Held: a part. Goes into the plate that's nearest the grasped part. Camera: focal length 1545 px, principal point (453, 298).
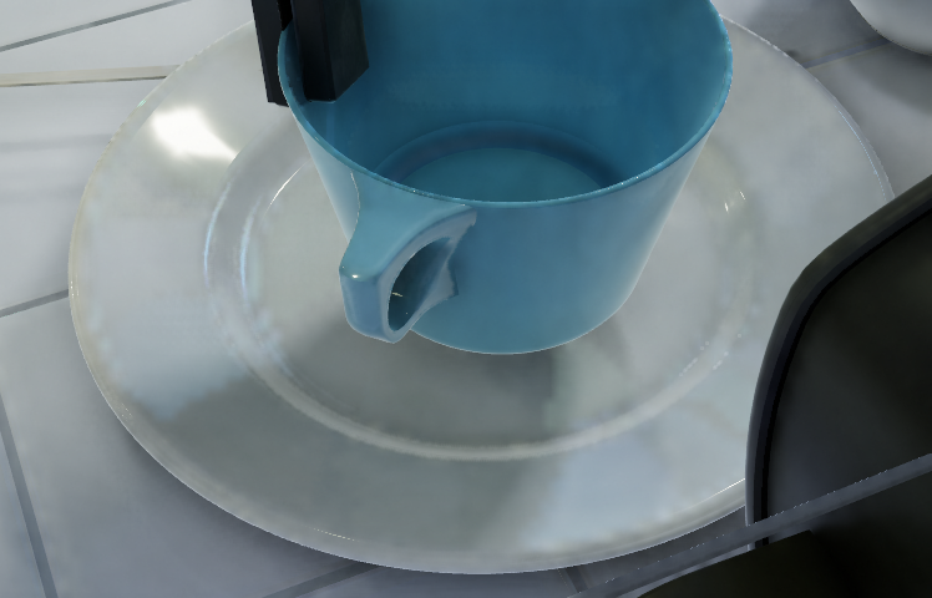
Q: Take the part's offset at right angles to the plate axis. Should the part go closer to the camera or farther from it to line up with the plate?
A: Farther

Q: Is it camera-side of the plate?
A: Yes.

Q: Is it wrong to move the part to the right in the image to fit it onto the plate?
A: Yes

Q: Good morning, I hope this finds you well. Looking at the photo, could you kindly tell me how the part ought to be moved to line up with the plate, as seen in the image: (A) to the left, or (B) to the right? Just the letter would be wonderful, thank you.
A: A

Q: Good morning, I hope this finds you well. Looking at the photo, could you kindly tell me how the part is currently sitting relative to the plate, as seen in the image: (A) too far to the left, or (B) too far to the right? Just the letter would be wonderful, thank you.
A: B
